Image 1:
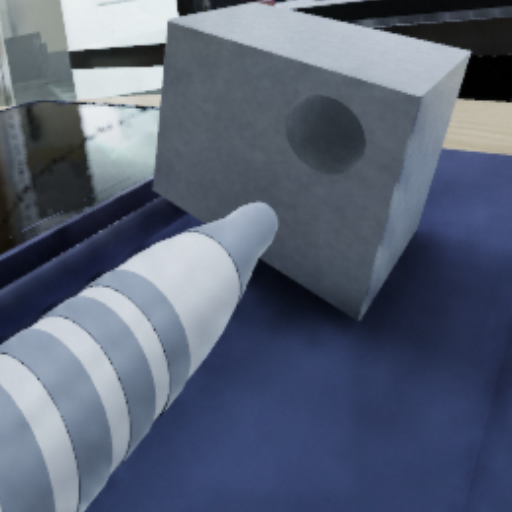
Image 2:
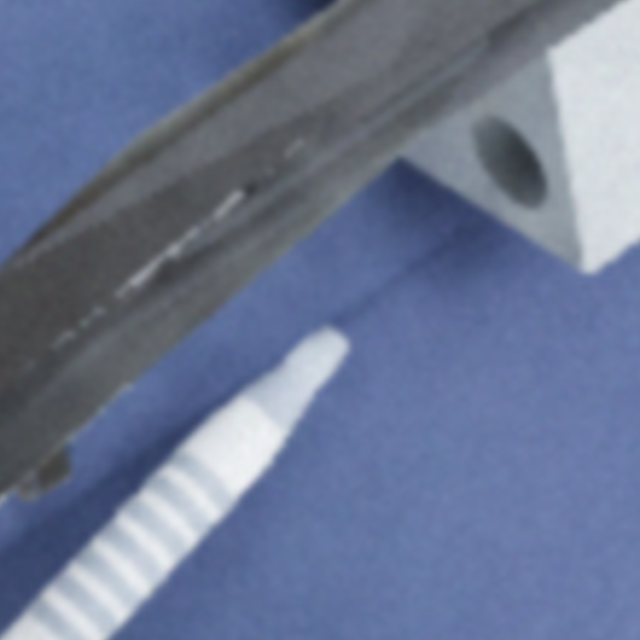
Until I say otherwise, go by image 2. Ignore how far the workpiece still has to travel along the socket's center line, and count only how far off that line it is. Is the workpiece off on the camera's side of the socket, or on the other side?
the other side

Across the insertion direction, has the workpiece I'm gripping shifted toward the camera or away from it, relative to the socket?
It has shifted away from the camera.

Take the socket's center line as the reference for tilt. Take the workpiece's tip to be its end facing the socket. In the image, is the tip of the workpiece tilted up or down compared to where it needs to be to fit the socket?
up

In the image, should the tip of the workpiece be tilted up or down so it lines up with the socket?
down

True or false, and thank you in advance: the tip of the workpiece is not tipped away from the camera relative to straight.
False

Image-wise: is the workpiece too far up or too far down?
Too far down
